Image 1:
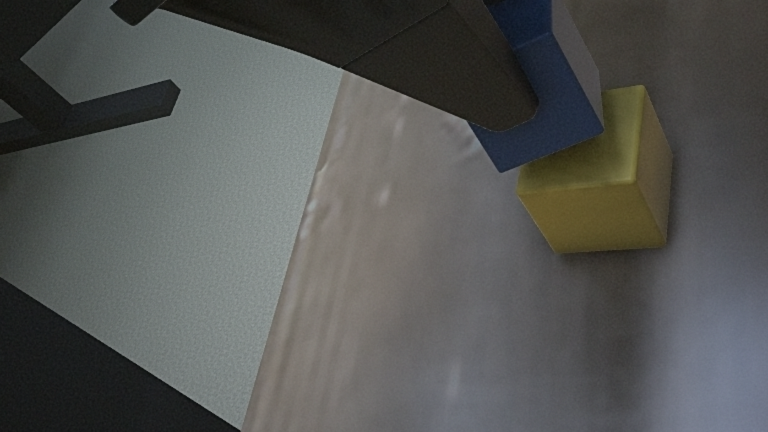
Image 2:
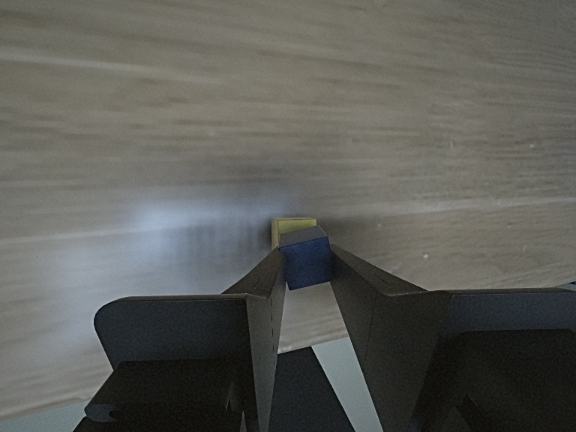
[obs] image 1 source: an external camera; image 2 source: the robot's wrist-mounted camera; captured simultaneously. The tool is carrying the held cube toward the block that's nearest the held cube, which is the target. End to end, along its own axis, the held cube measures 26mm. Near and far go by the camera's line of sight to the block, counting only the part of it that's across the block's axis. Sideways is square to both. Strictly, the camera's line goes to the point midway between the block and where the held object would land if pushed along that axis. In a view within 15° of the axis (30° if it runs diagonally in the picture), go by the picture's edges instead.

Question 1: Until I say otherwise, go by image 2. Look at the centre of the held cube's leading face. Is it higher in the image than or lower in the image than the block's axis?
Lower
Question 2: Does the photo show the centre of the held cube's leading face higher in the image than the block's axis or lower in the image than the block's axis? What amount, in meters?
0.0028 m lower
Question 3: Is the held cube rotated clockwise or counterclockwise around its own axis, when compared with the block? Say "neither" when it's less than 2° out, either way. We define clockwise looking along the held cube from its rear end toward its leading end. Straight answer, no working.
Counterclockwise
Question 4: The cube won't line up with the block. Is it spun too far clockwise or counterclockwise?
It's spun 14° too far counterclockwise.
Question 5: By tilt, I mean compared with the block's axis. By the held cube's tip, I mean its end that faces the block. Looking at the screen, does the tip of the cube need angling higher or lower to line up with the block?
Lower
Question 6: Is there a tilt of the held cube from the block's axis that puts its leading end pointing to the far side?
Yes
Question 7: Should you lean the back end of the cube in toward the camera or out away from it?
away
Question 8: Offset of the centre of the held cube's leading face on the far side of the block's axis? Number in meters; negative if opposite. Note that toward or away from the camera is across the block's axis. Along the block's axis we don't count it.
+0.0028
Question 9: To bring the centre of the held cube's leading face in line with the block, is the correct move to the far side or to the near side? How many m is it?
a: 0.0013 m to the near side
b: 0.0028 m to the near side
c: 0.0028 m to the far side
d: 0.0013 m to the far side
b
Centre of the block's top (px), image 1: (579, 137)
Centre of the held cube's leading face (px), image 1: (550, 122)
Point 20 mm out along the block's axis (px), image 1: (548, 79)
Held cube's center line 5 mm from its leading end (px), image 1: (540, 104)
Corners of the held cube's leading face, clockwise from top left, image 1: (503, 111), (599, 70), (605, 134), (499, 175)
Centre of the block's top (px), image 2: (298, 239)
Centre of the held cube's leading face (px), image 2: (303, 247)
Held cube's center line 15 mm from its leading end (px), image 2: (305, 256)
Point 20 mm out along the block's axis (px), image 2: (308, 244)
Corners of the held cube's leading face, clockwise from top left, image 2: (279, 234), (318, 224), (326, 259), (288, 268)
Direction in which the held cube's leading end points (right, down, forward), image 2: [-0.02, -0.18, 0.98]
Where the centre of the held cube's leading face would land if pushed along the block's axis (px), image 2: (299, 244)
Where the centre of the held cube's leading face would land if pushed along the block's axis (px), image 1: (562, 143)
